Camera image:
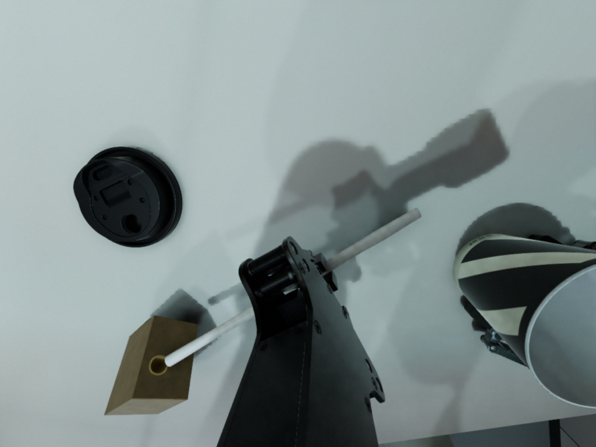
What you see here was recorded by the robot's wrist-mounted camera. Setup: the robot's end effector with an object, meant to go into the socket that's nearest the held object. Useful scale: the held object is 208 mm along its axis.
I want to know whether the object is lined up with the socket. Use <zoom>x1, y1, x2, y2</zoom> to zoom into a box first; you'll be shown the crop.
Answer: <zoom>130, 320, 230, 420</zoom>
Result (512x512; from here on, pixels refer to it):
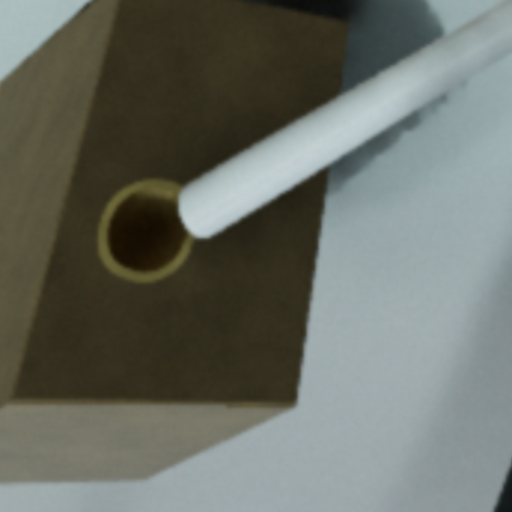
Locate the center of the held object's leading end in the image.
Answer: (199, 210)
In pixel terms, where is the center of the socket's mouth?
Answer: (149, 228)
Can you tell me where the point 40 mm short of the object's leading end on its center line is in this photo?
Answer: (440, 66)
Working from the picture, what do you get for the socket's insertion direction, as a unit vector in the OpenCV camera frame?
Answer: [-0.71, 0.56, 0.42]
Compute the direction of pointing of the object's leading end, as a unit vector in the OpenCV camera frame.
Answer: [-0.86, 0.52, 0.02]
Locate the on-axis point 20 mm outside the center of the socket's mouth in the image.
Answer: (217, 184)
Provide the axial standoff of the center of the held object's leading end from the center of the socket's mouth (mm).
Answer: 14.9 mm
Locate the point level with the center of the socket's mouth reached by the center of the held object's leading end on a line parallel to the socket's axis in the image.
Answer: (149, 243)
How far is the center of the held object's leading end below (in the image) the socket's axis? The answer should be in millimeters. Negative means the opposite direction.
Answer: 1.8
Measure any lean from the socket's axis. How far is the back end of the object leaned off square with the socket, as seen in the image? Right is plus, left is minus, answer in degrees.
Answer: 17°
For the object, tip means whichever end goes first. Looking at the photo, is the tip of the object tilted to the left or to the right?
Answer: To the left.
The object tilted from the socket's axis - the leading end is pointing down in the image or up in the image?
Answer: Down
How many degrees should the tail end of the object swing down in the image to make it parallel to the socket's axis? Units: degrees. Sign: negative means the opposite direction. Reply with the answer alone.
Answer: 17
